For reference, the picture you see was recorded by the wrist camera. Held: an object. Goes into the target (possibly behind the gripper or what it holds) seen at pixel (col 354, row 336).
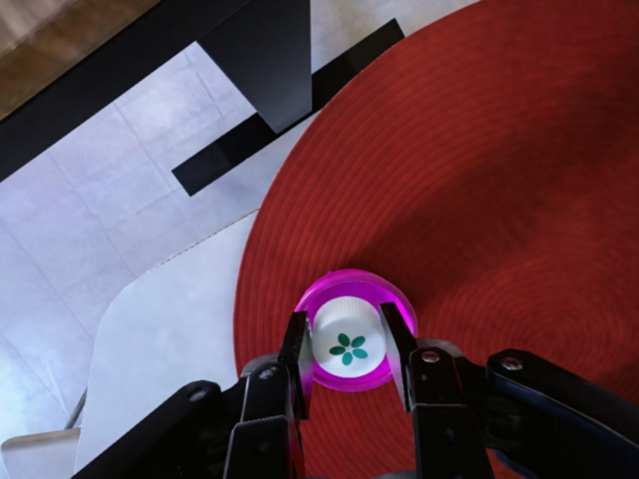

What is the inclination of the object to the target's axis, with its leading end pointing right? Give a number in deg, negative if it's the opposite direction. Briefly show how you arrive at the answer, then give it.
Leading end at [346, 325]
10 mm back along its center line: [348, 339]
If it were straight, that would be at [349, 336]
The difference has a component of 1.8 px left
At about 2.45 px/mm, that's 1.8 / 2.45 = 0.7 mm
Its rear end leans asin(0.7 / 10) = 4° that way, so its leading end points right
=> 4
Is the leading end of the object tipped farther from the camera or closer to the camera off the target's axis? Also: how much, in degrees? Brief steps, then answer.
Leading end at [346, 325]
10 mm back along its center line: [348, 339]
If it were straight, that would be at [349, 336]
The difference has a component of 2.5 px farther from the camera
At about 2.23 px/mm, that's 2.5 / 2.23 = 1.1 mm
Its rear end leans asin(1.1 / 10) = 6° that way, so its leading end points closer to the camera
=> Closer, 6°
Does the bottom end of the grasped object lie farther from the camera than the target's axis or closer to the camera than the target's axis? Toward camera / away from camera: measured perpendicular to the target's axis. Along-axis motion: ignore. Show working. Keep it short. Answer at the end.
Leading end at [346, 325], target at [354, 336]
Gap along the axis ≈ 4.8 mm
Pushed straight in, it lands at [345, 320]
Its miss has a component of 18.0 px closer to the camera
Scale that way ≈ 2.0 px/mm
Offset = 18.0 / 2.0 = 9.0 mm
=> Closer
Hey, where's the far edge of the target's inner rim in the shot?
[366, 386]
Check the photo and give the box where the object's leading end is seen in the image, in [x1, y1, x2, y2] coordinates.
[313, 295, 380, 352]
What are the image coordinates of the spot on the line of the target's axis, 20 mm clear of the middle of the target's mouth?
[360, 362]
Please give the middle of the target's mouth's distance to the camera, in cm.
15.1 cm
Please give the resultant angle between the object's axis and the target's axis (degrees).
8°
